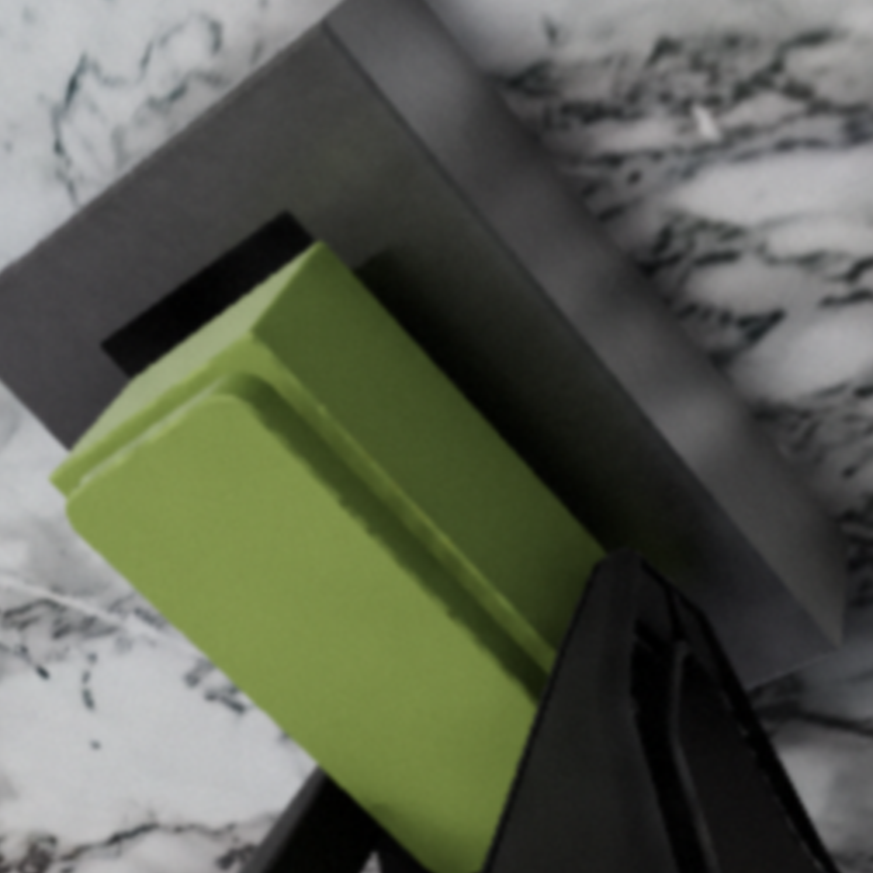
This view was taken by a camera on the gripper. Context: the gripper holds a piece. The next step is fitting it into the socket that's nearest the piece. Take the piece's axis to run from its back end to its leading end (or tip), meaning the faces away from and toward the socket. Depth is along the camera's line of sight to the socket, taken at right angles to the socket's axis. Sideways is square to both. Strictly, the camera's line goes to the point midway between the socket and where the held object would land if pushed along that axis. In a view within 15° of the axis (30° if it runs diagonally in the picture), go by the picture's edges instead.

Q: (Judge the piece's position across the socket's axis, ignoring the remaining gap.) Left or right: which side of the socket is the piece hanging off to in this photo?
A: right
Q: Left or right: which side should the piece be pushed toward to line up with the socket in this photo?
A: left
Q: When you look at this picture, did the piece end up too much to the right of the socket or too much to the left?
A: right
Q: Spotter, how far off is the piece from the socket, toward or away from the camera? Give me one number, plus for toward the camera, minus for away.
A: +5 mm
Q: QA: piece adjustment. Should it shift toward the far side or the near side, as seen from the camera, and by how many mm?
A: Far side, 5 mm
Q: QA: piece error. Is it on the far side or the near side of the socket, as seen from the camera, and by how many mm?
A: Near side, 5 mm
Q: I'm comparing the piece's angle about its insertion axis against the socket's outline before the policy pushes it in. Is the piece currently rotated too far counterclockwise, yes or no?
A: Yes.
